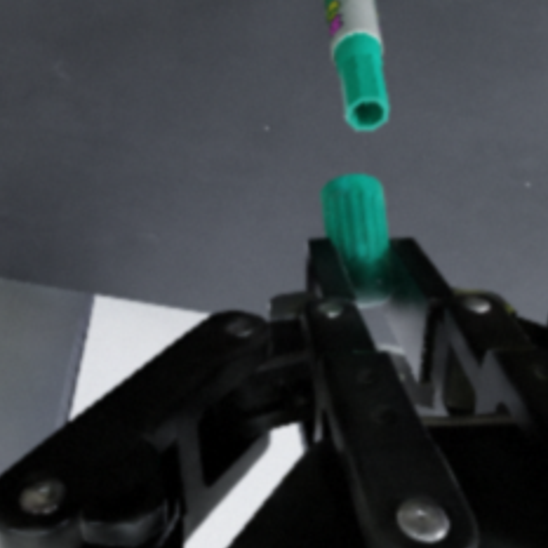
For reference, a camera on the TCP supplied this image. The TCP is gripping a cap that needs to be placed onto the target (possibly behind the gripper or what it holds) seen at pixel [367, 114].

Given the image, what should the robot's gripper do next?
Tilt the cap's back end 8.7° nearer to the camera, pivoting on its leading end. Move the cap 7.8 mm to the right and 4.4 mm nearer to the camera. Then push it straight on.

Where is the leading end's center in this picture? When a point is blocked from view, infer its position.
(350, 191)

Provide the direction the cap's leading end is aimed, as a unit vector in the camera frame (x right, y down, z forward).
[-0.02, -0.85, 0.52]

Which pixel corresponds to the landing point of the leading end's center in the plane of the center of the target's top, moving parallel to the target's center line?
(343, 130)
